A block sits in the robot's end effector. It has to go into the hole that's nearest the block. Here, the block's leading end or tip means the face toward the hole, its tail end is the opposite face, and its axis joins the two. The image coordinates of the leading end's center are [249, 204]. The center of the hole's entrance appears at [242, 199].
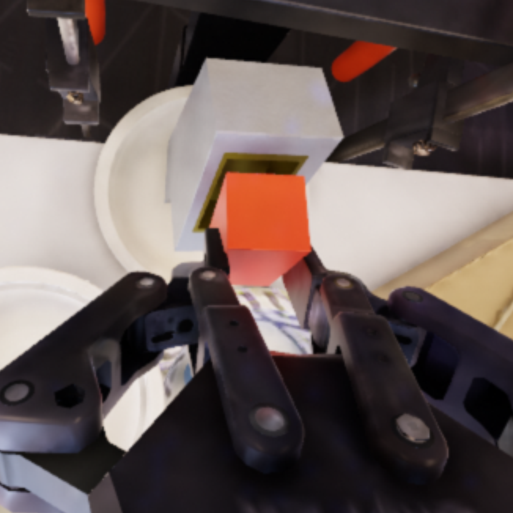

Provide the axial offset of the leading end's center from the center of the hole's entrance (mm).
8 mm

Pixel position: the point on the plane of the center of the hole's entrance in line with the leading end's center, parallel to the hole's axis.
[247, 189]

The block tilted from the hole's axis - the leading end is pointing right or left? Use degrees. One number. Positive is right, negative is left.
7

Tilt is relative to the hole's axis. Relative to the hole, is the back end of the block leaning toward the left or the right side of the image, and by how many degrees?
Toward the left side, 7 degrees

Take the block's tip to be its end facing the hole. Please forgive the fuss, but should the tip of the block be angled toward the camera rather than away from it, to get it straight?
No

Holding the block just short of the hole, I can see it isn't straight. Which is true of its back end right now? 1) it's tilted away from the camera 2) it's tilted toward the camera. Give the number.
1

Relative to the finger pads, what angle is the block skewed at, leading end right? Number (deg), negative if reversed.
-2

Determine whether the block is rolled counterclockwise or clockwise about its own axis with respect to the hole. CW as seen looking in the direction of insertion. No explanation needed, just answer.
Counterclockwise

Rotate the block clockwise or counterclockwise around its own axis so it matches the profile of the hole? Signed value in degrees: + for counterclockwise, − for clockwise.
-7

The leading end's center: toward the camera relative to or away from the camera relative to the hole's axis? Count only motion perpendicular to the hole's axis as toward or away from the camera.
Toward

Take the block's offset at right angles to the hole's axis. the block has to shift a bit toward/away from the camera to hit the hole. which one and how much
away, 8 mm

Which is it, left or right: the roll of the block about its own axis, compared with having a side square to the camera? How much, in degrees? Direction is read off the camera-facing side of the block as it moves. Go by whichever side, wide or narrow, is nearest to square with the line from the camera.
Right, 12 degrees

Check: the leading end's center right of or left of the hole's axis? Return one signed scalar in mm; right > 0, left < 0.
3

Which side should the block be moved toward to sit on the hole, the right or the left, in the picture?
left
